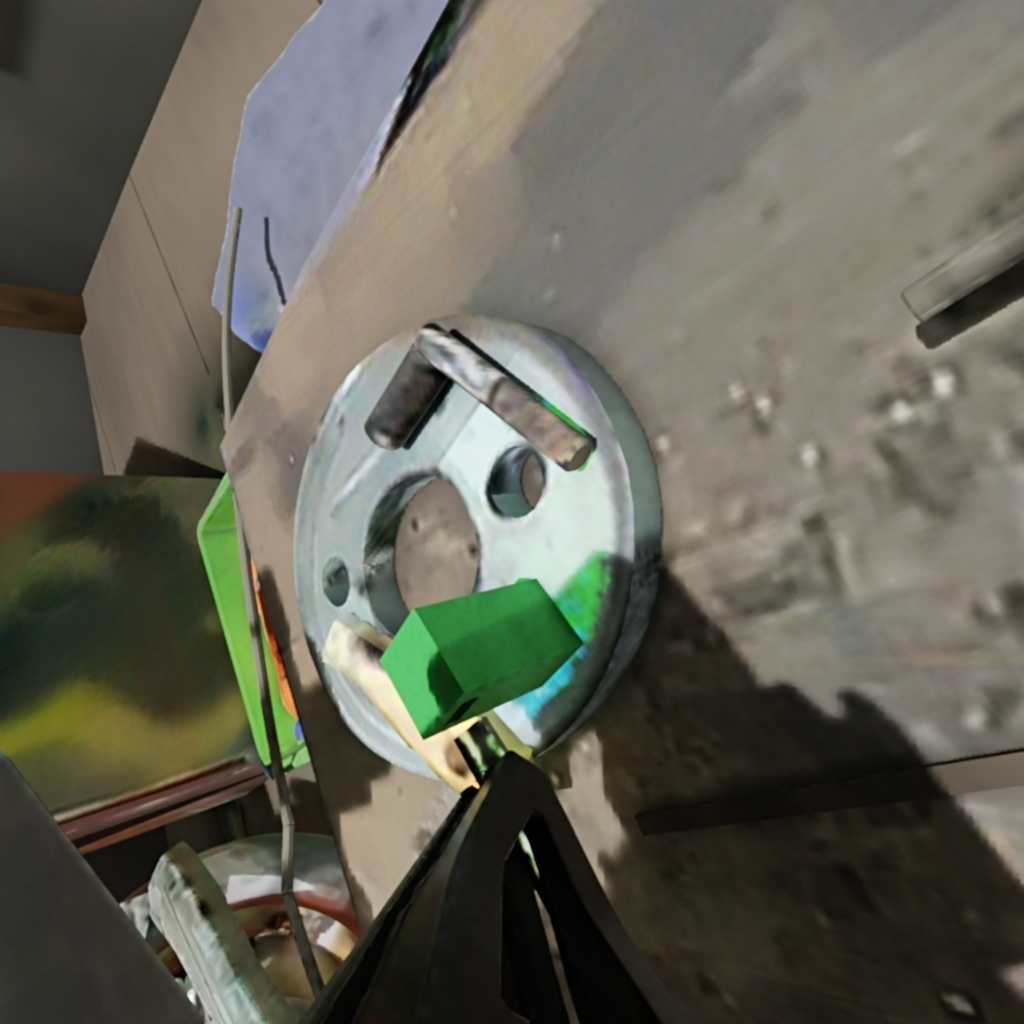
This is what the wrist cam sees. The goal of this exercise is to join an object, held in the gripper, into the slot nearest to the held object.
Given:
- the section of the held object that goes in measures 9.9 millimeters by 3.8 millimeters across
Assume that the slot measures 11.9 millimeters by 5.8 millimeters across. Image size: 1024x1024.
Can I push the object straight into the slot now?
No. Turn the object 28° counterclockwise, as seen from its back end. Then guide it straight in.
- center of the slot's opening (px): (461, 711)
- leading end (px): (469, 727)
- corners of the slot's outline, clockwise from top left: (462, 702), (479, 695), (459, 719), (442, 727)
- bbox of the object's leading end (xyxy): [452, 715, 486, 739]
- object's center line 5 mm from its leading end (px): (480, 745)
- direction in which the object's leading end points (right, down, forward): [-0.55, -0.72, 0.43]
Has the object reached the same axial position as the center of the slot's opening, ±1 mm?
no
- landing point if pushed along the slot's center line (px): (460, 712)
